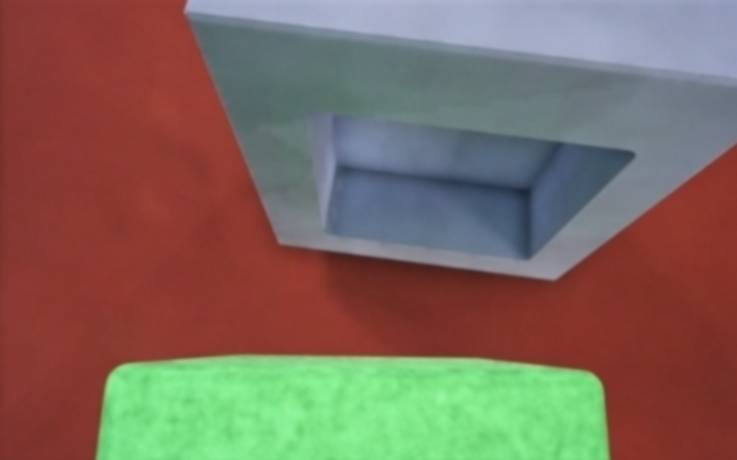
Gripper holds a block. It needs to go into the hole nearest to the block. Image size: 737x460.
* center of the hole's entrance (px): (443, 203)

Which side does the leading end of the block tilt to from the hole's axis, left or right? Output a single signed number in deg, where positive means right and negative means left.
-6

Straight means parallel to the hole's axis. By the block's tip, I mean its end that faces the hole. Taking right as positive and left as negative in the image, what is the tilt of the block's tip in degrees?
-6°
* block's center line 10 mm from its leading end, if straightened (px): (349, 423)
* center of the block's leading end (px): (358, 360)

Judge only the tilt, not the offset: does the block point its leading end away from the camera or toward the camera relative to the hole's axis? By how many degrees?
toward, 9°

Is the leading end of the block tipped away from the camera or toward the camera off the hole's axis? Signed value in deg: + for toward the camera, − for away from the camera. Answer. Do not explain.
9
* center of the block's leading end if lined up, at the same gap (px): (429, 380)

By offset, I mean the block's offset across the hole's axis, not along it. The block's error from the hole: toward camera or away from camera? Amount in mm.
Toward camera, 16.1 mm.

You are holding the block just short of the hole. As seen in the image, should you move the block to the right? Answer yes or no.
Yes

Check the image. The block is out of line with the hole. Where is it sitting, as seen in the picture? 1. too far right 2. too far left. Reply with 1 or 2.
2
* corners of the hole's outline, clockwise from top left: (304, 109), (641, 151), (528, 261), (324, 234)

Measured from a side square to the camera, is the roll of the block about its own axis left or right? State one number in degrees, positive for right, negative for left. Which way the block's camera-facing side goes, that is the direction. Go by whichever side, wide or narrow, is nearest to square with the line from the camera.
0
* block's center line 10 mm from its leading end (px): (357, 423)
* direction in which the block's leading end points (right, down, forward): [0.01, -0.97, 0.23]
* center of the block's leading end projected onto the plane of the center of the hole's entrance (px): (385, 161)
